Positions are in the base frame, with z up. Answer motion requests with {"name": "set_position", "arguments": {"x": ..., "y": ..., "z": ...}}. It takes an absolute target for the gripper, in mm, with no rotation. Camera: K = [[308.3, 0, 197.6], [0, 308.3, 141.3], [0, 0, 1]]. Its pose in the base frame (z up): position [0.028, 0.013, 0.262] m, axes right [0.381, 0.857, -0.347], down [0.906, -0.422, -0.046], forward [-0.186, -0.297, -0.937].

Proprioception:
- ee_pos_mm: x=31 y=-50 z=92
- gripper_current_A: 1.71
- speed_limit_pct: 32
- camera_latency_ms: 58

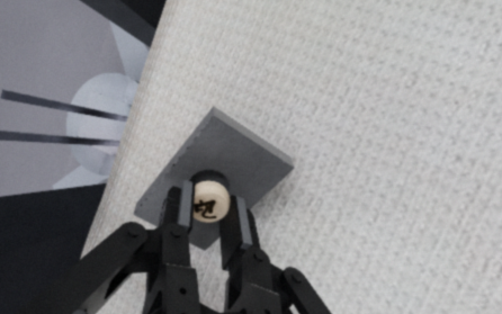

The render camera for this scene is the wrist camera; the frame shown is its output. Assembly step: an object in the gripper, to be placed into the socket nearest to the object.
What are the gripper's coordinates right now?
x=31 y=-50 z=92

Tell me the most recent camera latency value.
58 ms

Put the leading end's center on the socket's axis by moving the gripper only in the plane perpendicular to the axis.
{"name": "set_position", "arguments": {"x": 33, "y": -51, "z": 90}}
